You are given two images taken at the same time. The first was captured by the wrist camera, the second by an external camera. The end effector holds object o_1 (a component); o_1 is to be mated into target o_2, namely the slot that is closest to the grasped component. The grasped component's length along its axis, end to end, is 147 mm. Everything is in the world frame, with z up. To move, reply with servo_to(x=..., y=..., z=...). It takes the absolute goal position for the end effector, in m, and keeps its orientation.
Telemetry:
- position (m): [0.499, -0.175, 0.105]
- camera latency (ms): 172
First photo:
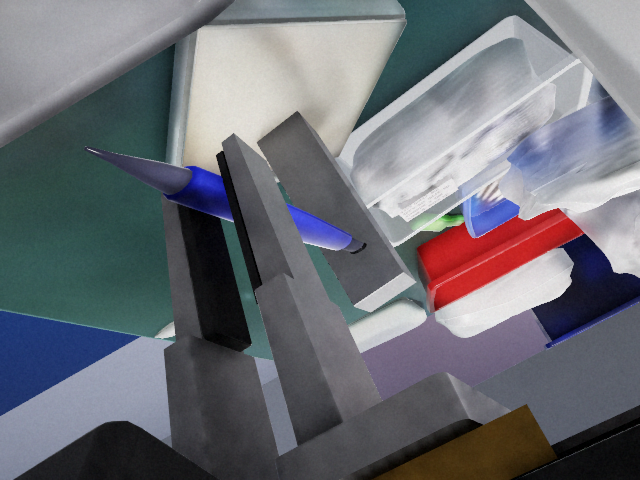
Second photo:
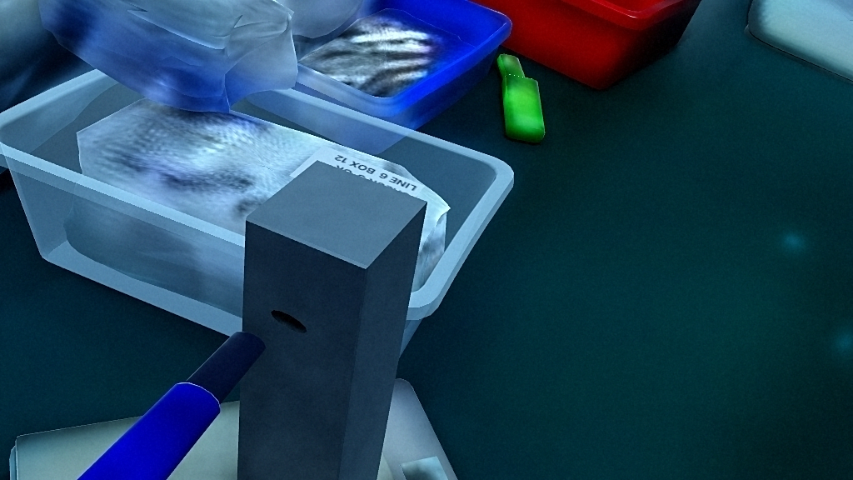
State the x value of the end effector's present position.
0.499 m
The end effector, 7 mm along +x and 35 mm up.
servo_to(x=0.506, y=-0.175, z=0.140)
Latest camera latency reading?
172 ms
